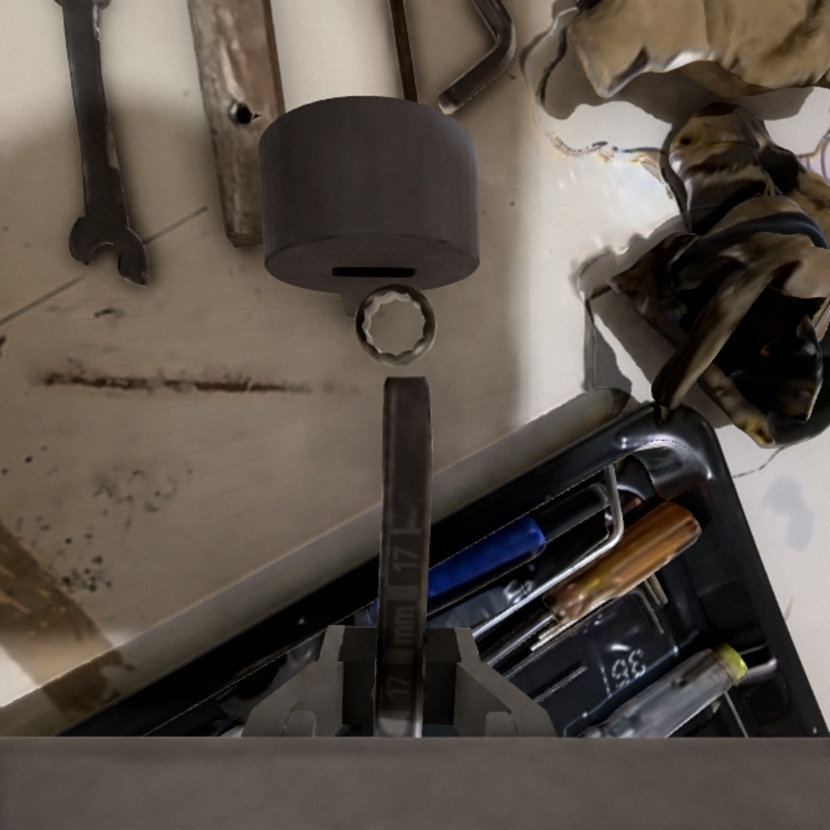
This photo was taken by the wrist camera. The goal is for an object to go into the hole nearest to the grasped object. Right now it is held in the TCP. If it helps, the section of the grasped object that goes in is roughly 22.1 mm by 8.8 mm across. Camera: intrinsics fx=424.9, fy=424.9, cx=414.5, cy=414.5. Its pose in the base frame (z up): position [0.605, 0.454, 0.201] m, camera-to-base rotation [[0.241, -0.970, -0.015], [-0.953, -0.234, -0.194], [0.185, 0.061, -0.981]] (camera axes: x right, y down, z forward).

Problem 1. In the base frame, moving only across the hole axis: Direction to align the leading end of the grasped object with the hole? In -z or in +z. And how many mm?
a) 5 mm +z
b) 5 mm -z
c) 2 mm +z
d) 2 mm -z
b
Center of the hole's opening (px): [374, 272]
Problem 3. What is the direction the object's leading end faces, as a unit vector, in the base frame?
[0.98, 0.22, -0.01]
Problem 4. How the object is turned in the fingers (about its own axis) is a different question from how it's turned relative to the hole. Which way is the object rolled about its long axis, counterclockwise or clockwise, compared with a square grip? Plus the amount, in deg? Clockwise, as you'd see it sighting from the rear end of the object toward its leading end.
8 deg counterclockwise
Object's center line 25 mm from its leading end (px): [394, 377]
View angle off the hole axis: 75 deg
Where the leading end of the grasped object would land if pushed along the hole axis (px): [395, 267]
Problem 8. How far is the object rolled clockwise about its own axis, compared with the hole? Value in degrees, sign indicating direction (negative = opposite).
-16
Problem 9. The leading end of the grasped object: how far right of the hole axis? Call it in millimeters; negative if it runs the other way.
6
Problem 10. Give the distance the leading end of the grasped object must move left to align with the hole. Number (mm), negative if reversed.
6
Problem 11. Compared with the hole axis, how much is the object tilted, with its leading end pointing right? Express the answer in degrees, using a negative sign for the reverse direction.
4
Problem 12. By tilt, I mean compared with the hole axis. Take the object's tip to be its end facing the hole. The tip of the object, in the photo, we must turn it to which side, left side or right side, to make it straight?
left
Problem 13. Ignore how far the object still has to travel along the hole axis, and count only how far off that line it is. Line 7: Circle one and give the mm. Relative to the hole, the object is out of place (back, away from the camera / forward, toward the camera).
Forward, toward the camera, 5 mm
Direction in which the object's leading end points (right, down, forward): [0.03, -1.00, -0.05]
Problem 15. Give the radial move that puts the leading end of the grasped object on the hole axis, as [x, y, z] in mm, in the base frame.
[-1.5, 5.1, -5.2]
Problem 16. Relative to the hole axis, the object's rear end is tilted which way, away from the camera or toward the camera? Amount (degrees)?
1 deg toward
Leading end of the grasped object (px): [396, 285]
